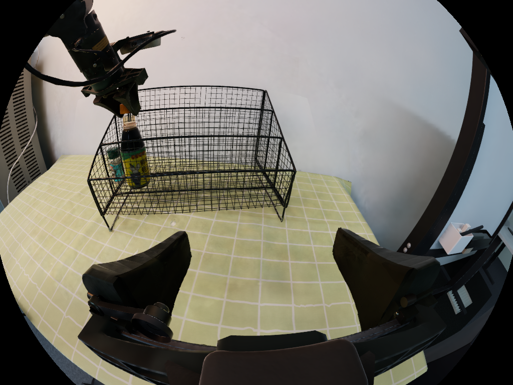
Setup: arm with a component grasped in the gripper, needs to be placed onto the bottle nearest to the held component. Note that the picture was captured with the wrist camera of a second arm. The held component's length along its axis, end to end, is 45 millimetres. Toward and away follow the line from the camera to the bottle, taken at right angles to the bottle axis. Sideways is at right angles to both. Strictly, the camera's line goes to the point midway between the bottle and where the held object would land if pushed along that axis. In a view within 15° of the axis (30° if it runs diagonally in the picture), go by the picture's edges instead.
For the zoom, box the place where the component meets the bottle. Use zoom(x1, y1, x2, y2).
zoom(70, 70, 170, 170)
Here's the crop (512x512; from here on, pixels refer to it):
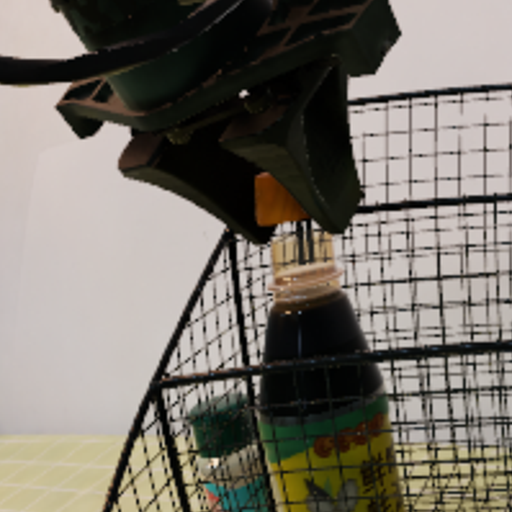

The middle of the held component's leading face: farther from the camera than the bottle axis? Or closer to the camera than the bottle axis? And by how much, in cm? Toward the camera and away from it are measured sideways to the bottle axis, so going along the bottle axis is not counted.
Unclear from this view: probably between 1.10 cm closer and 1.40 cm farther. A closer look or another angle would help.

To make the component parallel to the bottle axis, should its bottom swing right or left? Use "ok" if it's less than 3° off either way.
ok

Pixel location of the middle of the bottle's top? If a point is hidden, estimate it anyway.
[304, 270]

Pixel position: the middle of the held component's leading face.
[296, 215]

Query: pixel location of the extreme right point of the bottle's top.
[336, 264]

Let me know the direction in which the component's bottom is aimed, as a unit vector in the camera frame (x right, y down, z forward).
[-0.11, 0.82, 0.56]

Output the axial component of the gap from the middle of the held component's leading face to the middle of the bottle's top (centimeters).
2.20 cm

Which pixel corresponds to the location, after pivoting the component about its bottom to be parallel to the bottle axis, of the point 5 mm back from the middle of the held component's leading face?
[295, 202]

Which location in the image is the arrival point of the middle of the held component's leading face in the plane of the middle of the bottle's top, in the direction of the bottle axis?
[301, 271]
